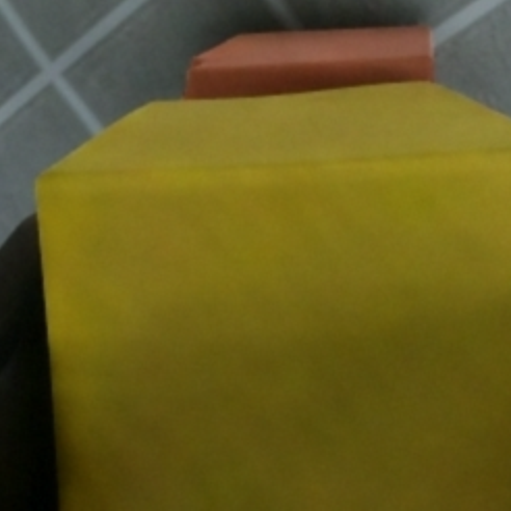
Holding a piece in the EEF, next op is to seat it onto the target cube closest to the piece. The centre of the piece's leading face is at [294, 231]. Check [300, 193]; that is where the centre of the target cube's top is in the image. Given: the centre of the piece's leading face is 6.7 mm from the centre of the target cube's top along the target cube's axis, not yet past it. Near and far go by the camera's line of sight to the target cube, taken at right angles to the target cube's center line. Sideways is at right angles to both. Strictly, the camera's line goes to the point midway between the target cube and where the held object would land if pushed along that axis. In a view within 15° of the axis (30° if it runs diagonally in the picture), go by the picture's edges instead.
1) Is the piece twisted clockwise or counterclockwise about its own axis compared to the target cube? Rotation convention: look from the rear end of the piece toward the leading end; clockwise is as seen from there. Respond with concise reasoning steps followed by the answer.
Across its leading end, its midline runs from [155, 236] to [436, 226]
Matched to the target cube, that would run from [156, 241] to [436, 221]
So it's rolled about 2° clockwise
Final answer: clockwise

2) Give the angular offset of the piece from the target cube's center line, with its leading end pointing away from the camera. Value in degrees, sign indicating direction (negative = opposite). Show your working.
Leading end at [294, 231]
30 mm back along its center line: [303, 377]
If it were straight, that would be at [213, 419]
The difference has a component of 70.4 px toward the camera
At about 11.34 px/mm, that's 70.4 / 11.34 = 6.2 mm
Its rear end leans asin(6.2 / 30) = 12° that way, so its leading end points away from the camera
Final answer: +12

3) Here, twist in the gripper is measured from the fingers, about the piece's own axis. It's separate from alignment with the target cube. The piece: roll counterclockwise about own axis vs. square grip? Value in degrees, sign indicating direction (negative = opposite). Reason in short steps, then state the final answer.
Across its leading end, its midline runs from [155, 236] to [436, 226]
Square in the fingers, that would run from [155, 237] to [436, 225]
So it's rolled about 1° clockwise
Final answer: -1

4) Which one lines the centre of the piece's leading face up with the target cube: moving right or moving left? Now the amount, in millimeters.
1.3 mm left

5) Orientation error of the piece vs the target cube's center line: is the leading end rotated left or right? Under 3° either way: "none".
left

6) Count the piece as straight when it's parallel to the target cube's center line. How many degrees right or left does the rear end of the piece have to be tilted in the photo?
9° left.

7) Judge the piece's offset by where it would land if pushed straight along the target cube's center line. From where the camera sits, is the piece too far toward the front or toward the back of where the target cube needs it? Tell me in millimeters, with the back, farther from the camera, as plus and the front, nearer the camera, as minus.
+1.7 mm

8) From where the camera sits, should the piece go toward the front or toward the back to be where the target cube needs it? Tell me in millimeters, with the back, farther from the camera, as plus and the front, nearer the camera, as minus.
-1.7 mm
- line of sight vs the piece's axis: 19°
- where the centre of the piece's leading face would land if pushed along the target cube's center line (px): [305, 208]
